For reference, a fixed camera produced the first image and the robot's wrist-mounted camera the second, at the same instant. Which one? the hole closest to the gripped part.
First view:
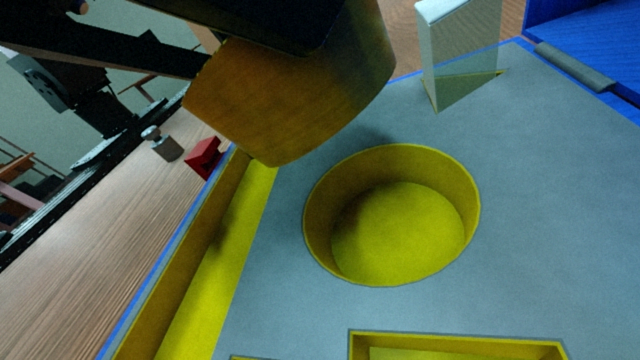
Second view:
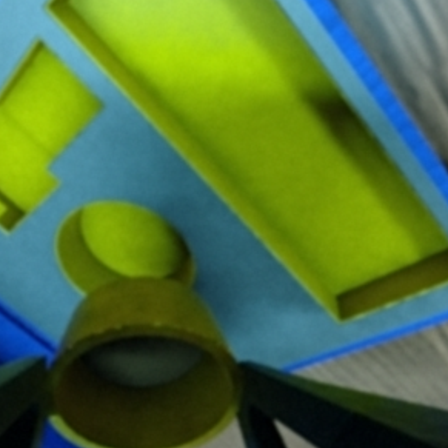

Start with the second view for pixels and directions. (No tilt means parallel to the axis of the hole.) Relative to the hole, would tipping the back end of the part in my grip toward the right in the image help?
No

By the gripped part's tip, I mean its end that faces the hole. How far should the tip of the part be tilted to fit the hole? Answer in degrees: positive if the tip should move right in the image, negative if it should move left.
+13°

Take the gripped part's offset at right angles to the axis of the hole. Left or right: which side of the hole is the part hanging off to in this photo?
right

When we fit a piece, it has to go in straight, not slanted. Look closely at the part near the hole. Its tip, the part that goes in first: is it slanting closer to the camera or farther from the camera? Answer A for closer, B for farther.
B
